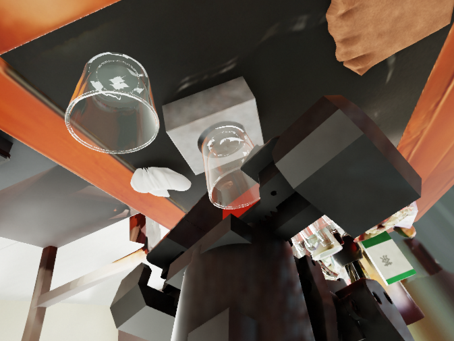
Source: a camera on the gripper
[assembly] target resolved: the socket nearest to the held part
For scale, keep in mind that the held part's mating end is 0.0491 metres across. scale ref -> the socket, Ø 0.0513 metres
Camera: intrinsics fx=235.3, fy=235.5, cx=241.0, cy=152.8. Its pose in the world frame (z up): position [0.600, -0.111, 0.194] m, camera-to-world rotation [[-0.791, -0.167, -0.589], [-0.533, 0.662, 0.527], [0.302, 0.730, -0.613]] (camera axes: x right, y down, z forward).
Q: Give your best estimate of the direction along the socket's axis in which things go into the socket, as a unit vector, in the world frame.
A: [0.00, 0.00, -1.00]
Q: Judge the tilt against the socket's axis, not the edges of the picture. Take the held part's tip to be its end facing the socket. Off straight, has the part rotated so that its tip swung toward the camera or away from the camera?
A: Away from the camera
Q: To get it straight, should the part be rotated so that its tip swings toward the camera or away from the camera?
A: Toward the camera
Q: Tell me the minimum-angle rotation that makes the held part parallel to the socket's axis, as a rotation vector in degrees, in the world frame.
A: [-4, -2, 0]
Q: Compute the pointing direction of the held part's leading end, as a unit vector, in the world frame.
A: [-0.04, 0.07, -1.00]
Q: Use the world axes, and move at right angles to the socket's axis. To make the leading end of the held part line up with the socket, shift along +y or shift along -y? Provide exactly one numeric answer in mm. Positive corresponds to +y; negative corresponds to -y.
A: 1
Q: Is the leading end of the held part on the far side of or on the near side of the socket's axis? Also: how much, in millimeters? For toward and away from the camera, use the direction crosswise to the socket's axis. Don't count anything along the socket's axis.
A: 0 mm
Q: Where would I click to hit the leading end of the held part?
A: (224, 143)
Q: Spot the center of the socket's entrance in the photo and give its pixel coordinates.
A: (222, 140)
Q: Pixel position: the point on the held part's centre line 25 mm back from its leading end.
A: (231, 161)
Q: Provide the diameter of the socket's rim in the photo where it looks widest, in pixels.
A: 51
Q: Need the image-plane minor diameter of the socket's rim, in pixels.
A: 35
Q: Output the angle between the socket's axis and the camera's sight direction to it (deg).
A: 48
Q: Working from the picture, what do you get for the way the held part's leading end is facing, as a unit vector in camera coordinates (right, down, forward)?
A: [-0.31, -0.67, 0.67]
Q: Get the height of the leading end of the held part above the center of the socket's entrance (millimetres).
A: 4
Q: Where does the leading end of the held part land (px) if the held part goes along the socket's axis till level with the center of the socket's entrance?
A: (223, 140)
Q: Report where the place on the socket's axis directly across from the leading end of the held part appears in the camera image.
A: (223, 143)
